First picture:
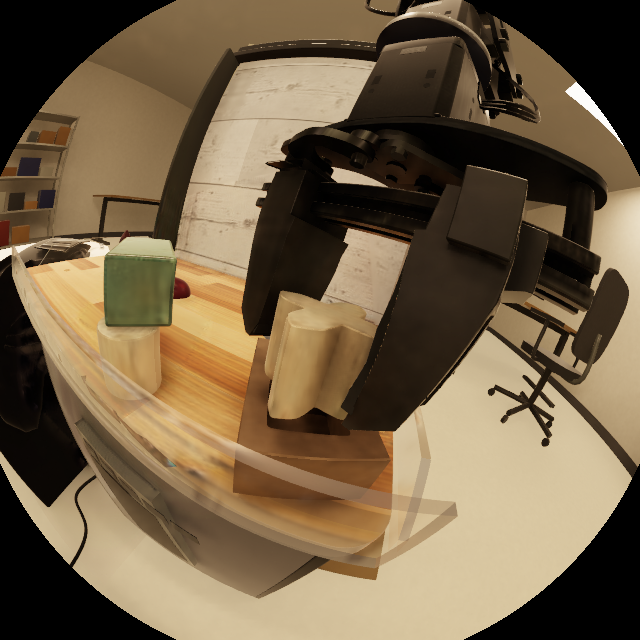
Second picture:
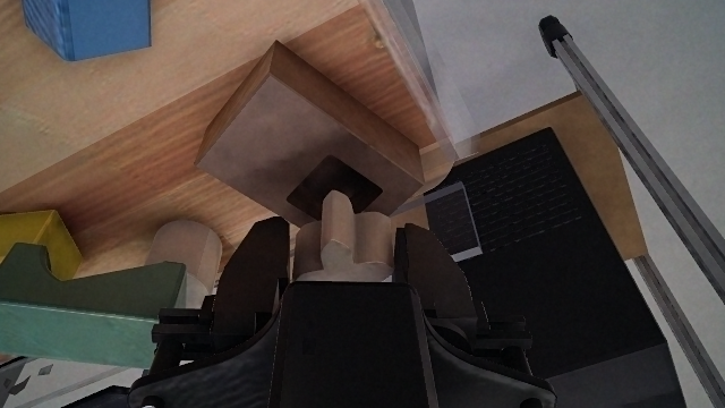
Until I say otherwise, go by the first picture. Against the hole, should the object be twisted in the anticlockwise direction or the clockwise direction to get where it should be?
clockwise
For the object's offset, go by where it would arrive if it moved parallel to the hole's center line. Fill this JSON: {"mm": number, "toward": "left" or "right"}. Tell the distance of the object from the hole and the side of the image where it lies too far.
{"mm": 0.7, "toward": "left"}
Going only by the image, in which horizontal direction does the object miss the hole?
Leftward
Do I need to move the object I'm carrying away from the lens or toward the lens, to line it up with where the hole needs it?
I need to move it away from the lens.
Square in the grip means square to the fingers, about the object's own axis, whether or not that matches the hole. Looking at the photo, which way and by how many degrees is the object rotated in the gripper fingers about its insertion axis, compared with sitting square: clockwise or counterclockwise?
clockwise, 31°
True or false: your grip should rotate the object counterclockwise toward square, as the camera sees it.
True
